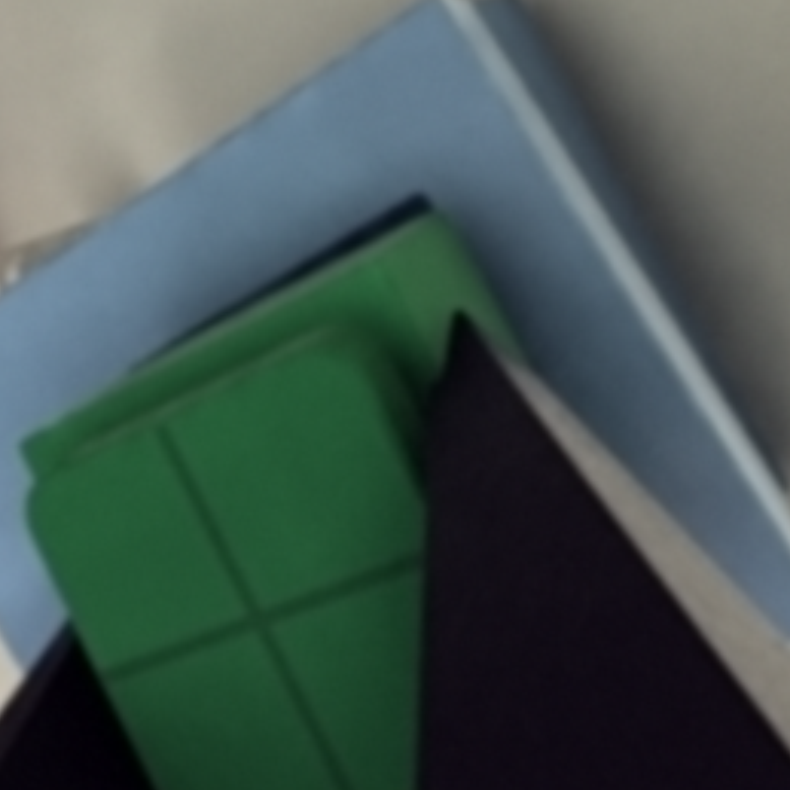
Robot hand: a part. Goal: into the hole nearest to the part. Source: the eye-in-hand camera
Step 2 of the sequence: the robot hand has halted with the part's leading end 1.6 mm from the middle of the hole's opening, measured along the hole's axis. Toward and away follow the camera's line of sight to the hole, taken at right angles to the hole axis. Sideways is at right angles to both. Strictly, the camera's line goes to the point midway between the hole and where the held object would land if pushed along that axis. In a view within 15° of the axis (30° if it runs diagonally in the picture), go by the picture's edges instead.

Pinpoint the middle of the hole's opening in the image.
[365, 449]

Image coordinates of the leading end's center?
[374, 446]

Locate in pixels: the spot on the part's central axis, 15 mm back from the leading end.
[313, 539]

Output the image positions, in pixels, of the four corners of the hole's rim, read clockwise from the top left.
[123, 370], [421, 188], [645, 541], [316, 679]

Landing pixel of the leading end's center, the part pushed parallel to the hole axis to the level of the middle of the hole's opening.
[378, 438]

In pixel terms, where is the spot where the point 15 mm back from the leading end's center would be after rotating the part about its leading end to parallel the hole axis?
[321, 550]

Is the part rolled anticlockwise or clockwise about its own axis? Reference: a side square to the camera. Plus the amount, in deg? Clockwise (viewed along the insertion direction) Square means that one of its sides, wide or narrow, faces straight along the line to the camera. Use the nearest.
29° clockwise

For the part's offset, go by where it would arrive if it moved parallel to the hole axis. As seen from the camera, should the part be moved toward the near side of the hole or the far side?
far

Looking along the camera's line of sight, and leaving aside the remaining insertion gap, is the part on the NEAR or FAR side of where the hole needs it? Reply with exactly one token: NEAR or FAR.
NEAR

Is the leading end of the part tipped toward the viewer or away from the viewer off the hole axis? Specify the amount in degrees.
1° away

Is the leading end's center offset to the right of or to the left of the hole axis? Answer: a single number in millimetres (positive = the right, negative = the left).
0.5

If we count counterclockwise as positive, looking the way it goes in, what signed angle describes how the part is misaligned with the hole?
-3°

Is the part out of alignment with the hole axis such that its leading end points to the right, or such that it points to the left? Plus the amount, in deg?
3° right

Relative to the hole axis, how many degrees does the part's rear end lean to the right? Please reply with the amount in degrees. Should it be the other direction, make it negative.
-3
